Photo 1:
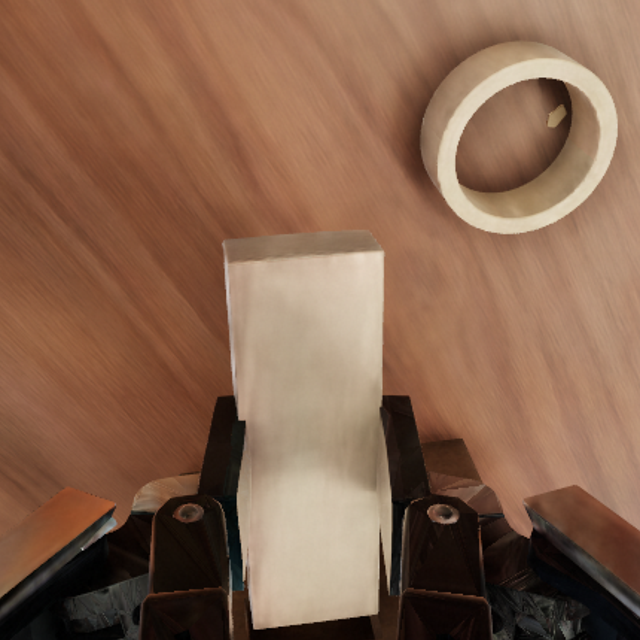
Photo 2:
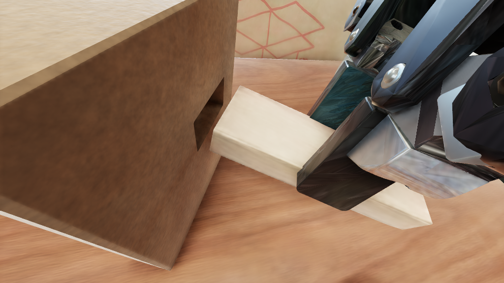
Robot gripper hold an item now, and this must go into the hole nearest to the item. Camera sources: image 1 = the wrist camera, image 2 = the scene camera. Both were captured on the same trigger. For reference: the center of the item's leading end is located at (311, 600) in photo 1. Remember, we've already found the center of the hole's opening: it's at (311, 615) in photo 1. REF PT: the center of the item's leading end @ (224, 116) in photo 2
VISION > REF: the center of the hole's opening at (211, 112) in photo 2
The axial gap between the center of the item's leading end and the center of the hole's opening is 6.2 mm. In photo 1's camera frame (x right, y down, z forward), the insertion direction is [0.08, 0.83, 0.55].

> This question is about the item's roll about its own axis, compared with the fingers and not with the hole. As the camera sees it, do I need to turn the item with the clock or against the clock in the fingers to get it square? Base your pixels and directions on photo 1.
with
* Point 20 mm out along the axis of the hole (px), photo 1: (307, 561)
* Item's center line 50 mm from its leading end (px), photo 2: (328, 160)
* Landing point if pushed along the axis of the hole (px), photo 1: (312, 616)
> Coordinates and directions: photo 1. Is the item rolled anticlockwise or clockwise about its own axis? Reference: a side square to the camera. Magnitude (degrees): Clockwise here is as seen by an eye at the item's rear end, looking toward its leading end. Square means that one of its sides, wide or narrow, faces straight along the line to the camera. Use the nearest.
Anticlockwise, 8 deg
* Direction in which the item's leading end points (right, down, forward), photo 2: [-0.92, -0.39, -0.06]
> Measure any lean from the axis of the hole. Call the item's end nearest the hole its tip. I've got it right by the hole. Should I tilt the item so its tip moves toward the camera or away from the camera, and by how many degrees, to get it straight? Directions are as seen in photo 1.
Tip away from the camera, 9°
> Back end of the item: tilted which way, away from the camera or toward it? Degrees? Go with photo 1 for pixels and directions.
Away from the camera, 9°
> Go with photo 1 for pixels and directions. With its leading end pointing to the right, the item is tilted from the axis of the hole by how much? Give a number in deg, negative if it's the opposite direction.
-1
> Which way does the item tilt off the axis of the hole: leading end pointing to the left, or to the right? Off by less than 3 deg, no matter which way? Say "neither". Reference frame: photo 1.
neither
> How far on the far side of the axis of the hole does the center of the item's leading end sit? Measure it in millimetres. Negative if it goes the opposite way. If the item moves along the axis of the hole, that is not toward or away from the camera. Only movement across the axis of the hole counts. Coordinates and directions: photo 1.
-0.2
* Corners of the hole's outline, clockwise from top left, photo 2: (224, 76), (223, 105), (197, 152), (193, 122)
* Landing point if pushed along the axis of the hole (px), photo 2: (211, 112)
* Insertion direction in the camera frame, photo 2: [-0.96, -0.27, 0.03]
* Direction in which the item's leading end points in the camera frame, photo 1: [0.06, 0.91, 0.42]
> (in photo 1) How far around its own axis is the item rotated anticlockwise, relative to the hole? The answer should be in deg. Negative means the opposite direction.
+2
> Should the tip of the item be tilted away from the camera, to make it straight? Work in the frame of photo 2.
Yes
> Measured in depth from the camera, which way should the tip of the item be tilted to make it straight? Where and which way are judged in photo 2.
Away from the camera
